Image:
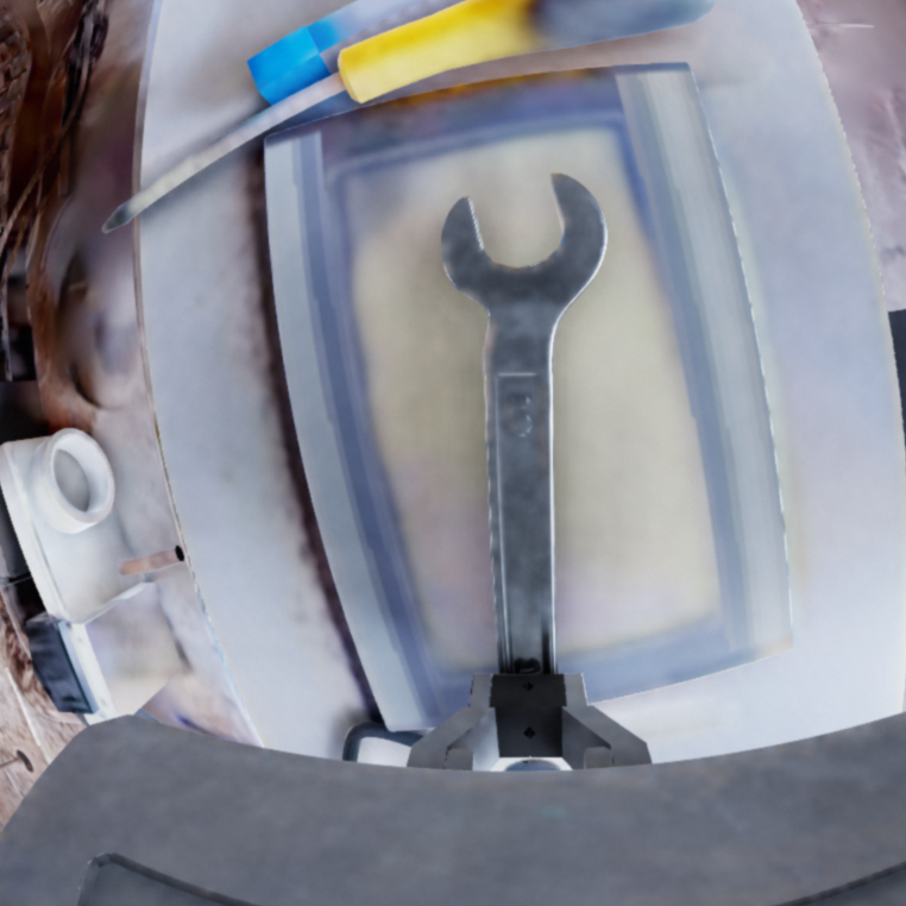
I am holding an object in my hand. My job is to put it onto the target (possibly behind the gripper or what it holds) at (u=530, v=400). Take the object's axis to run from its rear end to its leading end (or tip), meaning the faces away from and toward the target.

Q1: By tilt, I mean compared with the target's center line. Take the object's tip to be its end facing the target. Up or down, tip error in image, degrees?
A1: Up 4°

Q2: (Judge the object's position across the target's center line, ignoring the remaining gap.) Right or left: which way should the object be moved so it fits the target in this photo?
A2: right

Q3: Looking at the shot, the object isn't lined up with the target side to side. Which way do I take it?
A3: Right

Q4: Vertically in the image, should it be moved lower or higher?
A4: Higher
